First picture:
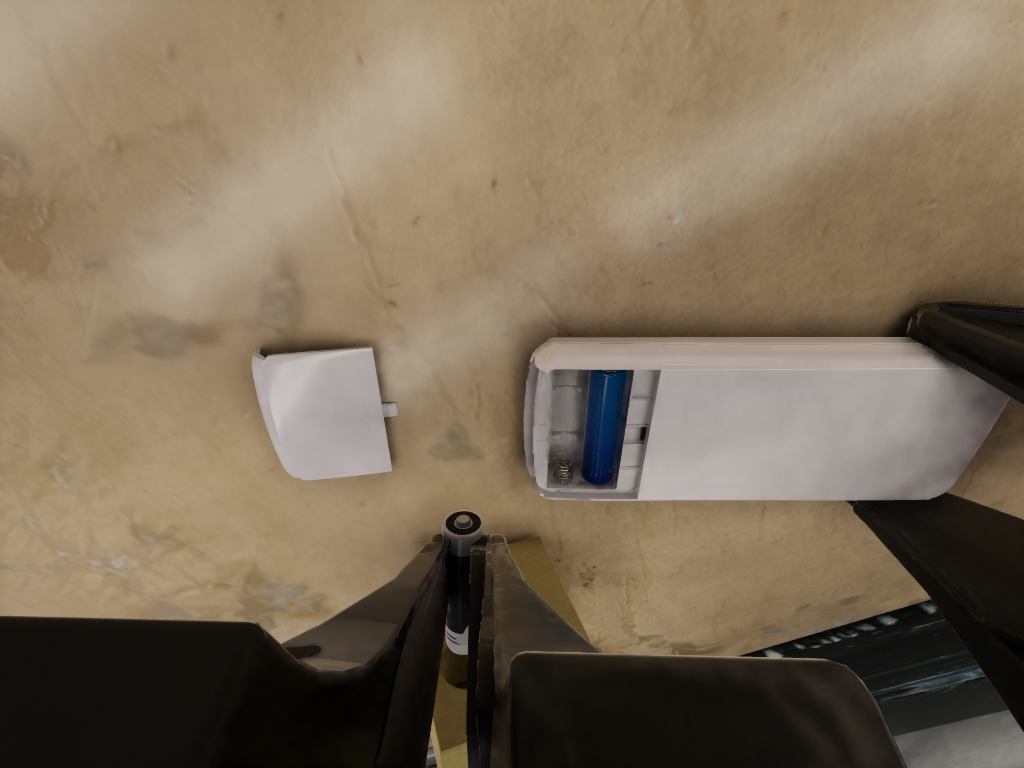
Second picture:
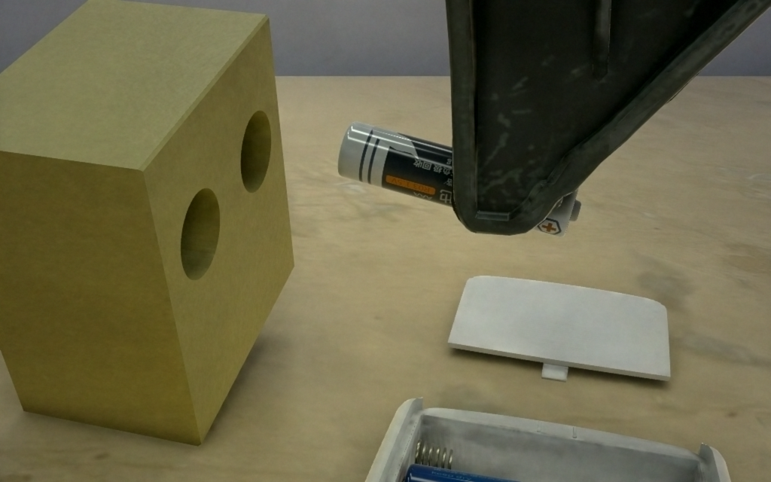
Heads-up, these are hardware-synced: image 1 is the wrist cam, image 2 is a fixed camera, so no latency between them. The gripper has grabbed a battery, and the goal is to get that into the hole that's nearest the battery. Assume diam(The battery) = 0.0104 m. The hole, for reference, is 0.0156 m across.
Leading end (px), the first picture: (464, 639)
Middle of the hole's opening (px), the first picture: (465, 662)
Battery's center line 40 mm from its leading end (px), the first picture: (463, 529)
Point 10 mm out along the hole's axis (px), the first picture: (465, 644)
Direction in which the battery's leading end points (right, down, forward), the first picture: [-0.03, 0.89, 0.45]
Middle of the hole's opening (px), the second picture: (256, 151)
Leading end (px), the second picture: (345, 148)
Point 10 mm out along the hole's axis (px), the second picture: (307, 158)
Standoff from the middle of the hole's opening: 17.4 mm
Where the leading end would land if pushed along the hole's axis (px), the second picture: (256, 137)
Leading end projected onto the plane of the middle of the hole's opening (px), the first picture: (465, 672)

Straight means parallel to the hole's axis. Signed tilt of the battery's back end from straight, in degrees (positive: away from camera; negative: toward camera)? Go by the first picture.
+8°

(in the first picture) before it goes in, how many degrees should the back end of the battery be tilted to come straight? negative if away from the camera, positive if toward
+8°

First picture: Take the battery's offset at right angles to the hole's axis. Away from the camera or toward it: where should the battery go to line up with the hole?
Away from it

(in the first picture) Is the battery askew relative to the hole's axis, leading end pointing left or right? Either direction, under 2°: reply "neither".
neither

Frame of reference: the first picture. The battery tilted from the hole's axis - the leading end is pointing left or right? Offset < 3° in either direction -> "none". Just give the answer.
none

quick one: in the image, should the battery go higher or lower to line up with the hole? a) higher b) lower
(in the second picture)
b

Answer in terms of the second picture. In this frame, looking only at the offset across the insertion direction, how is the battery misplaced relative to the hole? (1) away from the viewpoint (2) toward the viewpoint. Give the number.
2
